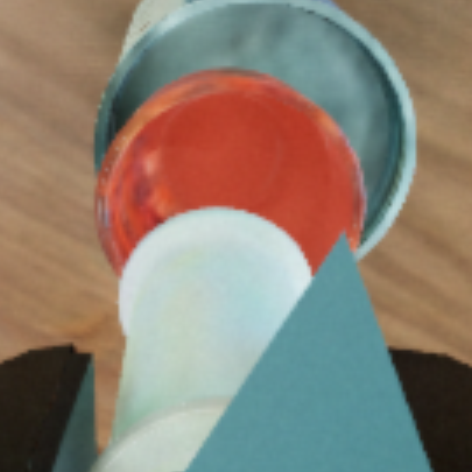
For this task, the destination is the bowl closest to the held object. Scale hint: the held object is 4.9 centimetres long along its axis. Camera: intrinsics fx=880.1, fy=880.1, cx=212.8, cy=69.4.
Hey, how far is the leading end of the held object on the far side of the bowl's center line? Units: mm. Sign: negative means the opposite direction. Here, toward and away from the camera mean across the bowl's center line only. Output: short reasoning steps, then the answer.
Leading end at (216, 298), bowl at (230, 211)
Gap along the axis ≈ 21.6 mm
Pushed straight in, it lands at (212, 237)
Its miss has a component of 24.1 px further from the camera
Scale that way ≈ 5.35 px/mm
Offset = 24.1 / 5.35 = 4.5 mm
Final answer: 4.5
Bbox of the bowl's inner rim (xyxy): [107, 92, 353, 322]
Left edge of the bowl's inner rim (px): (107, 223)
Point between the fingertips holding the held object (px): (217, 426)
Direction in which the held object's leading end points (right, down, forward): [-0.01, -0.23, 0.97]
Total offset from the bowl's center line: 5.7 mm
